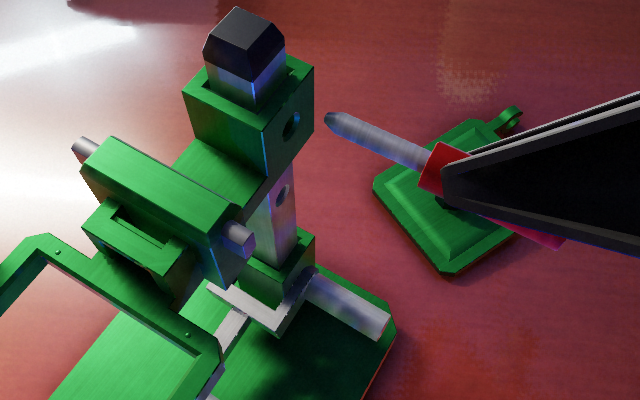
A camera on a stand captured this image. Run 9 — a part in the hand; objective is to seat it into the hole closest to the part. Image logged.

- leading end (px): [325, 116]
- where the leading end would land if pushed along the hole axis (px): [302, 105]
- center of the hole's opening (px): [290, 126]

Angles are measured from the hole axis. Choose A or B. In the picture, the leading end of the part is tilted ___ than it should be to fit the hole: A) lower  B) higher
A

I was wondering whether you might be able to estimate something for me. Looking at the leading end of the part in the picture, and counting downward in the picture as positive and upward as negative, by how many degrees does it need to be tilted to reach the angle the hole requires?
-2°
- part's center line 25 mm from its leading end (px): [413, 156]
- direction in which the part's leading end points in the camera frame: [-0.88, -0.43, 0.22]
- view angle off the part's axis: 75 degrees
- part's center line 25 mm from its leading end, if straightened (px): [411, 159]
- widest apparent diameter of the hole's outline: 26 px
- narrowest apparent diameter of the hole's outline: 9 px

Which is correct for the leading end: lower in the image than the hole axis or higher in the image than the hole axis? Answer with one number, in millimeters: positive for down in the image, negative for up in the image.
-6.4

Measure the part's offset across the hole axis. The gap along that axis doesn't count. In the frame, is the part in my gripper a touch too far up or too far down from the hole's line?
up

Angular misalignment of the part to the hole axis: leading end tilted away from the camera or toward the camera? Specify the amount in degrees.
toward, 2 degrees
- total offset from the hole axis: 6.5 mm
